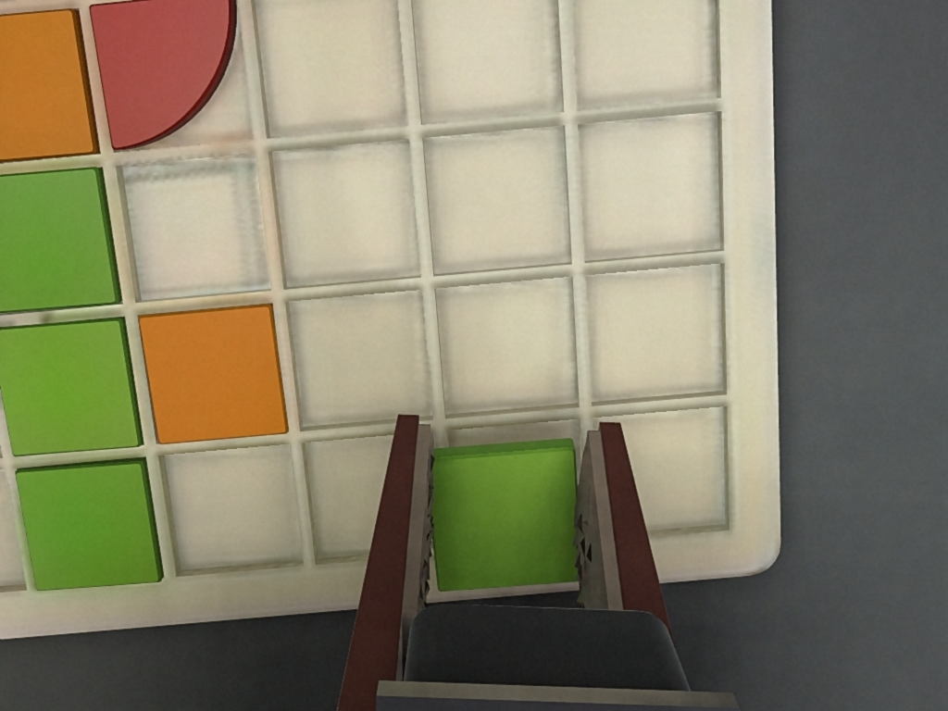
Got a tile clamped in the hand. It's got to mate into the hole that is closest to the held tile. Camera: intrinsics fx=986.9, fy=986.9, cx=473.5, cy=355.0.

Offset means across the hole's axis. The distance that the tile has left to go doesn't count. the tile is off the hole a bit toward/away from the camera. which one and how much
toward, 3.1 mm

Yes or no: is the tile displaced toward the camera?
Yes

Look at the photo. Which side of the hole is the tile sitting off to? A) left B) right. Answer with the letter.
A

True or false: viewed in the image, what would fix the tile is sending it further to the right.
True

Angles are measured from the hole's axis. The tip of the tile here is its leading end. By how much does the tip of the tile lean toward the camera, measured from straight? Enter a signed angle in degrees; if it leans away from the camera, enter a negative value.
6°

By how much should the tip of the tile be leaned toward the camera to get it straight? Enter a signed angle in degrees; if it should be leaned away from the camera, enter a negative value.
-6°
